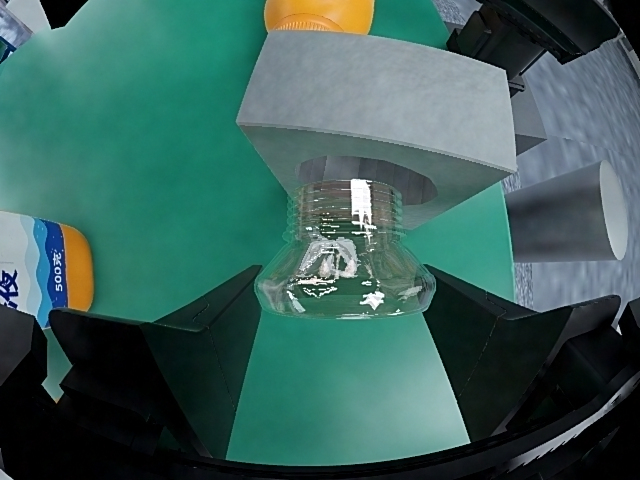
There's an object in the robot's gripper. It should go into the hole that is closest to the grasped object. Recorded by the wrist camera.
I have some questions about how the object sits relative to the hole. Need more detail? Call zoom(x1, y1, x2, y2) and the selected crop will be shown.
zoom(210, 70, 500, 360)
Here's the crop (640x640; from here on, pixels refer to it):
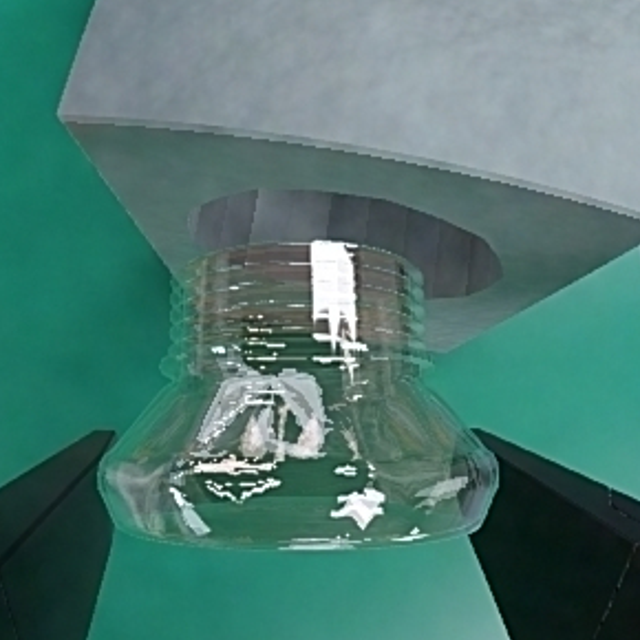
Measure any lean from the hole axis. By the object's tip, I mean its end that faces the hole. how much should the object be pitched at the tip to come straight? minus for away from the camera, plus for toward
+3°
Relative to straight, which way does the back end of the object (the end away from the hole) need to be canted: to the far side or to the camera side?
Far side
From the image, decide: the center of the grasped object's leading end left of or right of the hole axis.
left
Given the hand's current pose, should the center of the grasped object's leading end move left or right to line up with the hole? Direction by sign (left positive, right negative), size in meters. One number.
-0.0073
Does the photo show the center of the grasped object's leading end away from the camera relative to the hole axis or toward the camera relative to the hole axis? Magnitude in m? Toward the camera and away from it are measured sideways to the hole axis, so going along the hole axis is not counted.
0.0011 m away
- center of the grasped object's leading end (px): (297, 282)
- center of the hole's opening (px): (343, 255)
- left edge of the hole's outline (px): (186, 232)
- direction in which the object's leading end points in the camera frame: [0.00, -0.99, 0.15]
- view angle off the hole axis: 73 degrees
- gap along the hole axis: 0.0060 m
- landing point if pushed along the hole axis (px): (302, 250)
